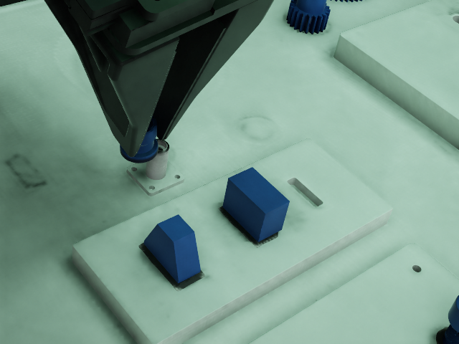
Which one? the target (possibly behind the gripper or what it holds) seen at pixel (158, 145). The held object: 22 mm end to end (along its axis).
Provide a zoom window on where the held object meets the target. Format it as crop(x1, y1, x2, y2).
crop(50, 100, 170, 220)
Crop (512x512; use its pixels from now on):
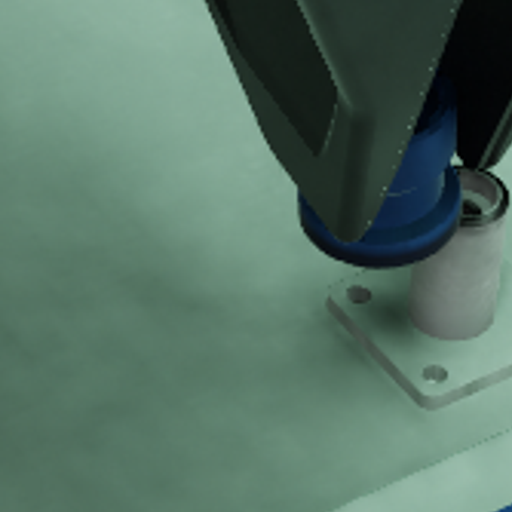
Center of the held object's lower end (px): (380, 213)
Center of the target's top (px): (464, 192)
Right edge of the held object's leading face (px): (461, 218)
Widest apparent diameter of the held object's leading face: 163 px
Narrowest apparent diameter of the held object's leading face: 116 px
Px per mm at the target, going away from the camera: 7.2
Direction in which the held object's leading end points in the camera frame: [-0.08, 0.68, 0.73]
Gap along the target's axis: 3 mm
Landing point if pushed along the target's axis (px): (378, 236)

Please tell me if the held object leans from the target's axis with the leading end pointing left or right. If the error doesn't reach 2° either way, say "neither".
Right

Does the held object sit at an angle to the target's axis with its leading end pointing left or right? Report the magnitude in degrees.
Right, 4°

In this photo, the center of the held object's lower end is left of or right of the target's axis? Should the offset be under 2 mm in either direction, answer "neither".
Left

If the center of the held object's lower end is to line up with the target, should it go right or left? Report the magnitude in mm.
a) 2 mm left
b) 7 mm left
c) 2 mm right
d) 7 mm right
d

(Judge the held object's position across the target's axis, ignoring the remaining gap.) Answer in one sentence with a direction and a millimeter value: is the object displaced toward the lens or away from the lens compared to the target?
It is displaced 7 mm toward the lens.

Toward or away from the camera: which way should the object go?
Away from the camera

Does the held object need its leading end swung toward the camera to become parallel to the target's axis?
Yes

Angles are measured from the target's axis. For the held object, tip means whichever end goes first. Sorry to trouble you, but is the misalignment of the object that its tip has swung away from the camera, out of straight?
Yes
